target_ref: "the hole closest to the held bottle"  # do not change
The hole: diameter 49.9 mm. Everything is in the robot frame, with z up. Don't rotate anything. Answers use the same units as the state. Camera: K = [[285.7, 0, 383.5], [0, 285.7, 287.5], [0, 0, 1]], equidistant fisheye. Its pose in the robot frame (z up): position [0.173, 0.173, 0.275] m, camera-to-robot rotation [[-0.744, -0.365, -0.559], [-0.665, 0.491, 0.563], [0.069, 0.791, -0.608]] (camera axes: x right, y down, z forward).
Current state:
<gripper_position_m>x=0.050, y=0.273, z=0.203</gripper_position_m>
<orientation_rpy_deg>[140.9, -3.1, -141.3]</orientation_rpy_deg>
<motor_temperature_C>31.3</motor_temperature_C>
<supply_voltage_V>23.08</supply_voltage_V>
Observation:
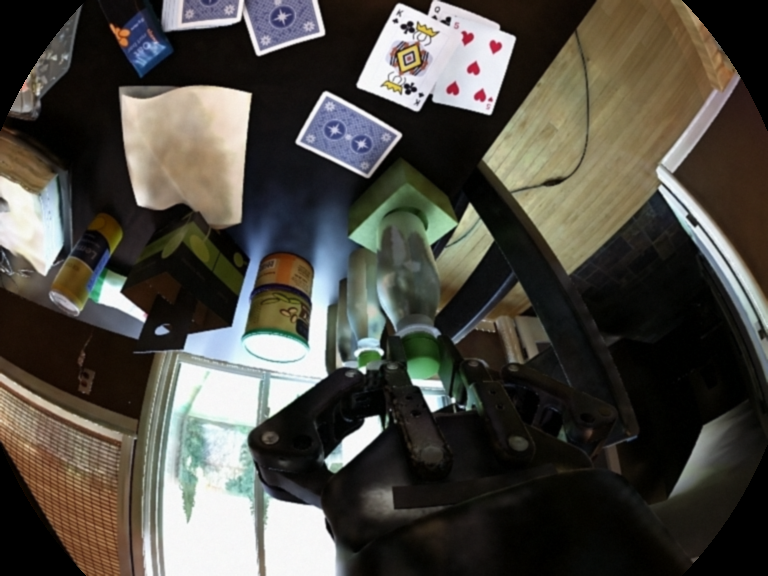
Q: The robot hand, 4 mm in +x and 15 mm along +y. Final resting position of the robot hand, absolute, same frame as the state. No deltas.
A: x=0.054, y=0.288, z=0.203
